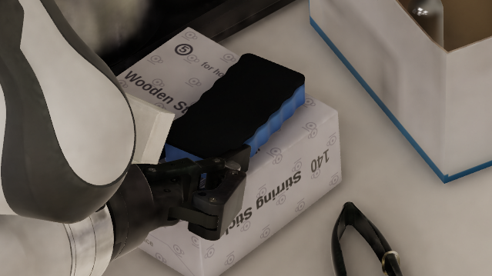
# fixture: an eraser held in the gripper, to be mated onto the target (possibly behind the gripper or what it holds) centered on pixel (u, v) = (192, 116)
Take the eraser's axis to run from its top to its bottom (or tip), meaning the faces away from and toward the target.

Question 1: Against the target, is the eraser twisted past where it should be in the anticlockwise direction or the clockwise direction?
anticlockwise
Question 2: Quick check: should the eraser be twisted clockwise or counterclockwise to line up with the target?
clockwise
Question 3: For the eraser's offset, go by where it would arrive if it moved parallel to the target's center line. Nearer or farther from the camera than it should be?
nearer
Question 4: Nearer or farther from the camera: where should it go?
farther
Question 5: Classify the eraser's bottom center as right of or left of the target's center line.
right
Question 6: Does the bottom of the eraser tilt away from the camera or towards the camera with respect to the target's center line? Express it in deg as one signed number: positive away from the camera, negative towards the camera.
+1
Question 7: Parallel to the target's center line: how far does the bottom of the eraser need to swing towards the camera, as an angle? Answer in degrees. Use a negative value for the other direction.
+1
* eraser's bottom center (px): [235, 130]
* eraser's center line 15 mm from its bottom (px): [234, 113]
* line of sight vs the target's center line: 49°
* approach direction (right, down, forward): [0.04, 0.76, 0.64]
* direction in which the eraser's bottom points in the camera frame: [0.04, 0.76, 0.65]
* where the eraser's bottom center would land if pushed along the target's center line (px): [236, 132]
